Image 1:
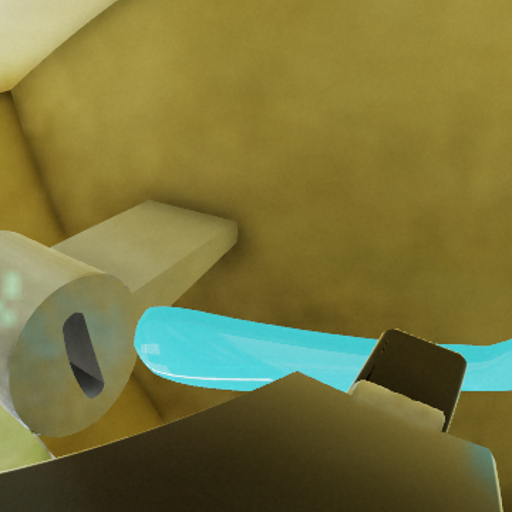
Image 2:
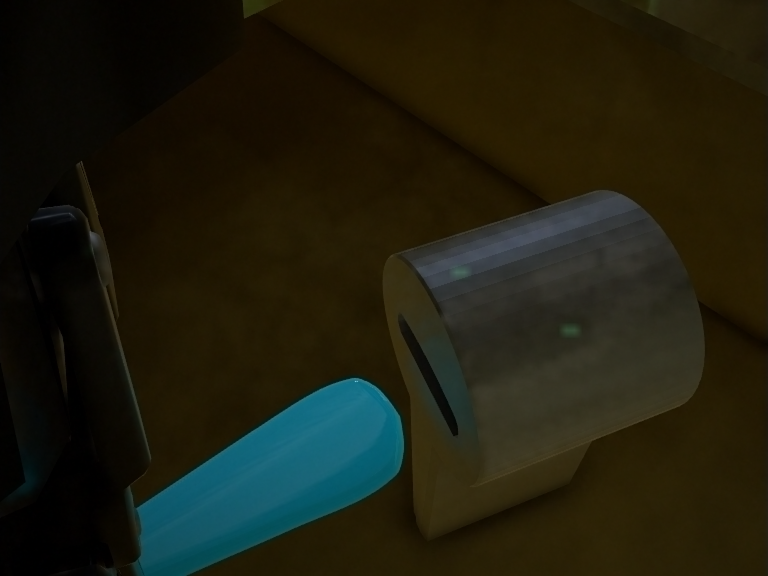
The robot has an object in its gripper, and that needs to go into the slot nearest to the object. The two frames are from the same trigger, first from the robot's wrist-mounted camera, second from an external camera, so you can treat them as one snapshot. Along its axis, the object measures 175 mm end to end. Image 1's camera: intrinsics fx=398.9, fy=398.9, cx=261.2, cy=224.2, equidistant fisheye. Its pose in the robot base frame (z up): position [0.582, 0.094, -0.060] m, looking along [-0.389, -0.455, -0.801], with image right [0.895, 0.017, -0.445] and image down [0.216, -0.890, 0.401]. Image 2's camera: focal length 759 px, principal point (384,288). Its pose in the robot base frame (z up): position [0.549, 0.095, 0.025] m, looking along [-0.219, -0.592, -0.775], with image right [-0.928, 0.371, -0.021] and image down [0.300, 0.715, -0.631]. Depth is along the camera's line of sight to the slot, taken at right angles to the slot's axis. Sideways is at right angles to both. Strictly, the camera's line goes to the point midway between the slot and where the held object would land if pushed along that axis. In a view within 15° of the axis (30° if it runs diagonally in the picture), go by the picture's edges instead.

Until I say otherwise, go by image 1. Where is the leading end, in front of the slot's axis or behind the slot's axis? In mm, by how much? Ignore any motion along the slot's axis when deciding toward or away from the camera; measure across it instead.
9.5 mm behind

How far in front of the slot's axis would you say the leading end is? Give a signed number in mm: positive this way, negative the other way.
-9.5

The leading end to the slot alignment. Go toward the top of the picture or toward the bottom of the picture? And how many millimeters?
11.5 mm down

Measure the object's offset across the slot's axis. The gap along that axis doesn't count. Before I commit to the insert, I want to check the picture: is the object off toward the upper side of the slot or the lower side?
It's off toward the upper side in the picture.

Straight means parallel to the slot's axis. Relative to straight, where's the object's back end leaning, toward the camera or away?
It's leaning away from the camera.

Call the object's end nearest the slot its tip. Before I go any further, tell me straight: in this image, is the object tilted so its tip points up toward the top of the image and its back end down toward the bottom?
No

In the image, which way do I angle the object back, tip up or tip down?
Tip up

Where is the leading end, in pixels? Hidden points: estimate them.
(137,341)

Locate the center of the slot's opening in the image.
(83,360)

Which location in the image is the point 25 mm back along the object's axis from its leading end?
(227,356)

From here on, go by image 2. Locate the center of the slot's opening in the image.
(426,370)

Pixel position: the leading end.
(395,411)

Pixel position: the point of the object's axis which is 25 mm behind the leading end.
(290,467)

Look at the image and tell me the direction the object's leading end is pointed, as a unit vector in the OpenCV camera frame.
[0.88, -0.48, -0.04]

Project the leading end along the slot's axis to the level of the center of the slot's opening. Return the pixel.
(421,402)

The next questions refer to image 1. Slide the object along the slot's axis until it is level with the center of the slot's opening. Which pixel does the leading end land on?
(122,333)
